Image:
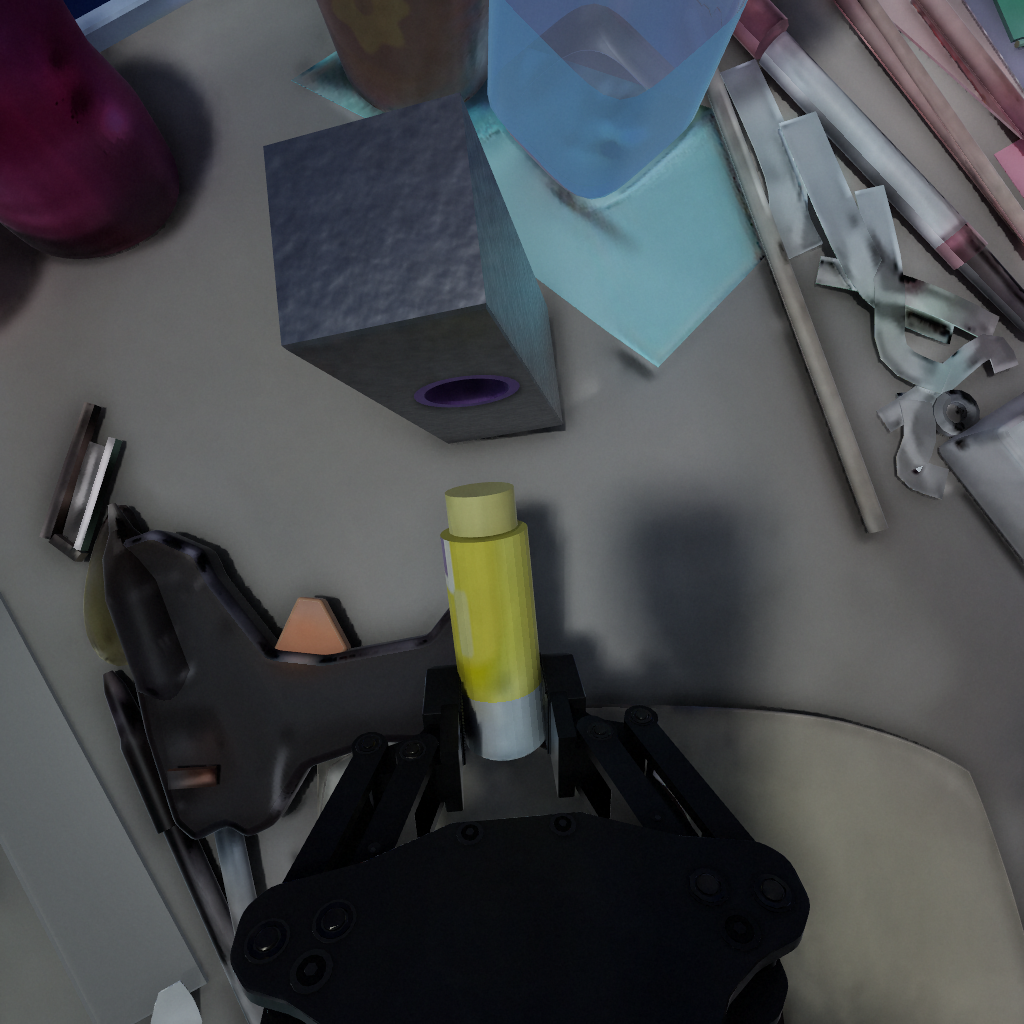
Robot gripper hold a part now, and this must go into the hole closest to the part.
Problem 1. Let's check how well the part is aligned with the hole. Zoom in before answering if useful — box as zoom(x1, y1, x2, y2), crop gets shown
zoom(80, 280, 710, 910)
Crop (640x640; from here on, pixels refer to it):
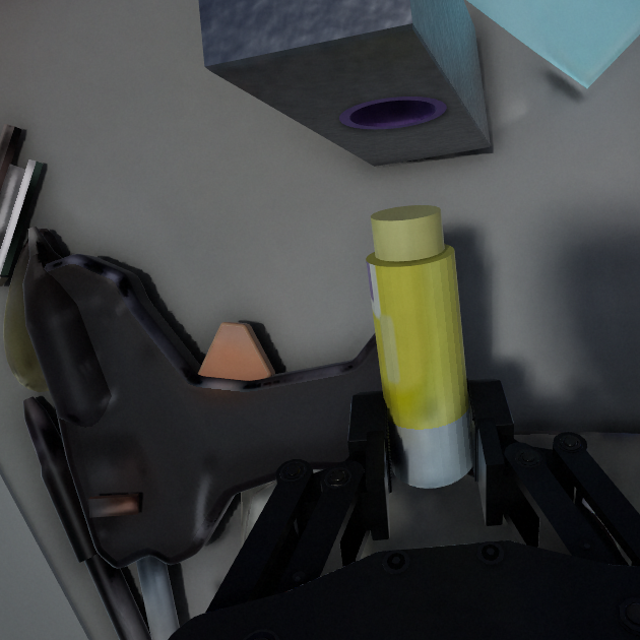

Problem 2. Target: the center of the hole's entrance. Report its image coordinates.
(393, 114)

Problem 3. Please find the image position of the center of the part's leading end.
(405, 212)

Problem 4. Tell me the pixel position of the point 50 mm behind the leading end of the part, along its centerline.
(427, 410)

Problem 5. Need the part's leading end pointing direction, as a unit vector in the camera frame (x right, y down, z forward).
[-0.10, -0.97, -0.23]

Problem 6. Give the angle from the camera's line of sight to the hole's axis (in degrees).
74 degrees

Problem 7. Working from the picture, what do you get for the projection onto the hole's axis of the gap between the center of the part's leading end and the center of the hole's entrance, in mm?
26.5 mm

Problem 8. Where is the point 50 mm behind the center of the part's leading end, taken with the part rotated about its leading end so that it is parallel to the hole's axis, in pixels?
(431, 433)

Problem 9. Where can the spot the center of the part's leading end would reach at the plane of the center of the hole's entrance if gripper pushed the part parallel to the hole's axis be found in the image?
(392, 101)

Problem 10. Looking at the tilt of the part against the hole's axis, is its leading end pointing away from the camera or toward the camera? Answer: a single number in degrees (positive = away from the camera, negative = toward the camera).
-19

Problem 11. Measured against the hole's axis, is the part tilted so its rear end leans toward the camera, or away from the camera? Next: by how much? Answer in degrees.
away, 19 degrees

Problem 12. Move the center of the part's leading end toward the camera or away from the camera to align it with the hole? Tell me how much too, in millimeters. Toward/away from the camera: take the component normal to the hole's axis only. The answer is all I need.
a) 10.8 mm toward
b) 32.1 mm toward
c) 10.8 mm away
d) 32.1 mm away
c

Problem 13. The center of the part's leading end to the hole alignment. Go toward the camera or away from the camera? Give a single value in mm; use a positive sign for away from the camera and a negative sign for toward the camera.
10.8

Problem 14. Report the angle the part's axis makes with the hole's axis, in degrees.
19 degrees
